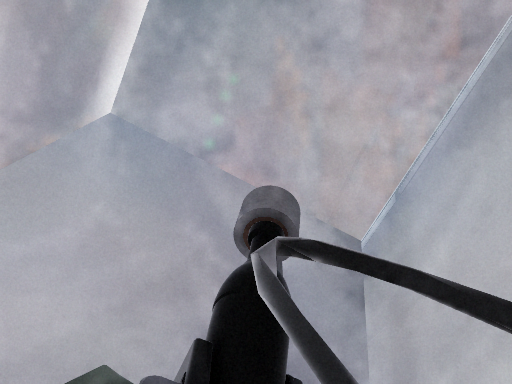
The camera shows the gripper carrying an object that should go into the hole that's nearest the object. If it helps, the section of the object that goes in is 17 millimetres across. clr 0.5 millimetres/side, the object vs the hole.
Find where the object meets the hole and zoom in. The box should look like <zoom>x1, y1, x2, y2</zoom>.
<zoom>180, 160, 340, 320</zoom>
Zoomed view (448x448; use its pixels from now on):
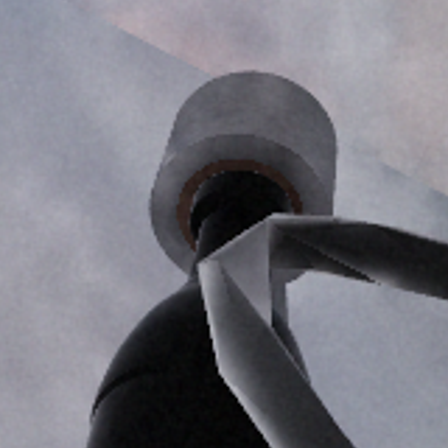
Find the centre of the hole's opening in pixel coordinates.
[240, 215]
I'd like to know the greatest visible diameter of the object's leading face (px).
100 px
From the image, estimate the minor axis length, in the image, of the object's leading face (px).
75 px
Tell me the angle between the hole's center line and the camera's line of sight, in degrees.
29 deg
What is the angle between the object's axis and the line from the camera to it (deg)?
42 deg
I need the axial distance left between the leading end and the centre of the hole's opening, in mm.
4.2 mm
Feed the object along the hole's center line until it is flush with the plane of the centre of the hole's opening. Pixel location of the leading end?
[245, 193]
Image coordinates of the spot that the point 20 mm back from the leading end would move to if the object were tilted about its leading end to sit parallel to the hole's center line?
[231, 266]
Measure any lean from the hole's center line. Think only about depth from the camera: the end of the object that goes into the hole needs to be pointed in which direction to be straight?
Away from the camera
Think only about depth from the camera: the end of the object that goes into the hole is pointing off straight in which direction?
Toward the camera
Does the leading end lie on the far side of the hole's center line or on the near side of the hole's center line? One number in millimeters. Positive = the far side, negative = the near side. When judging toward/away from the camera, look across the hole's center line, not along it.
-4.5
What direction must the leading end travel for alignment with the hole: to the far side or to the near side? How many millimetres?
Far side, 4.5 mm
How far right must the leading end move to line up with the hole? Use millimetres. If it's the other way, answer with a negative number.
-0.2
